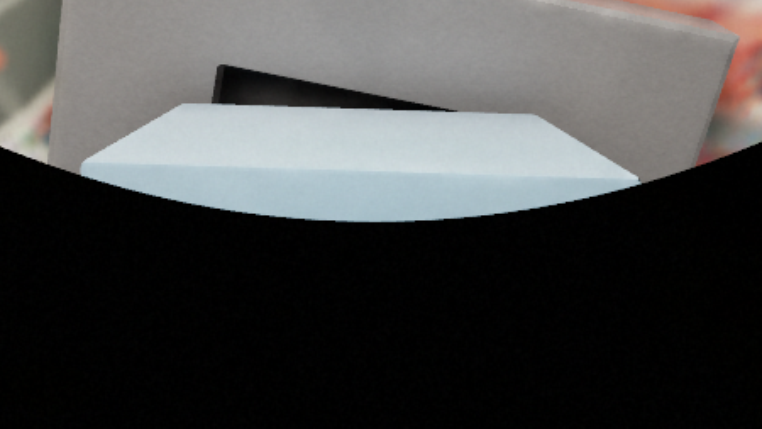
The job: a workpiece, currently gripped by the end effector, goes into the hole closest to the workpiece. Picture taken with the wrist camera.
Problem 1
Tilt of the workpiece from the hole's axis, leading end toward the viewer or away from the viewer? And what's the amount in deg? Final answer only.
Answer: away, 10.1°
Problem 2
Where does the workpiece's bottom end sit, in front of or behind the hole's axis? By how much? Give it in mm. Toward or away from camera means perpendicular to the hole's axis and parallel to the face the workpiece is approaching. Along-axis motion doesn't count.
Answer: behind, 1 mm
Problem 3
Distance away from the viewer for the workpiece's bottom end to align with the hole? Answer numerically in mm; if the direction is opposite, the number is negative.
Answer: -1
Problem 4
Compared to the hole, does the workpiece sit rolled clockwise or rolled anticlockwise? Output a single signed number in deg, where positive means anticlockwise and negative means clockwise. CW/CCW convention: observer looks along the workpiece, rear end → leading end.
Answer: 9.7
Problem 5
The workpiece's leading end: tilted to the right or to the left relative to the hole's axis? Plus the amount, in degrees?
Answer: left, 0.3°
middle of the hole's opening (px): (358,260)
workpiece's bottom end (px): (354,283)
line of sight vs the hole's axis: 25.4°
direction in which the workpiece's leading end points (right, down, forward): [-0.01, -0.19, 0.98]
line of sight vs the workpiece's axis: 16.7°
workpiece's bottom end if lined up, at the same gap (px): (358,280)
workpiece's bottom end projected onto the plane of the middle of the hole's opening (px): (354,263)
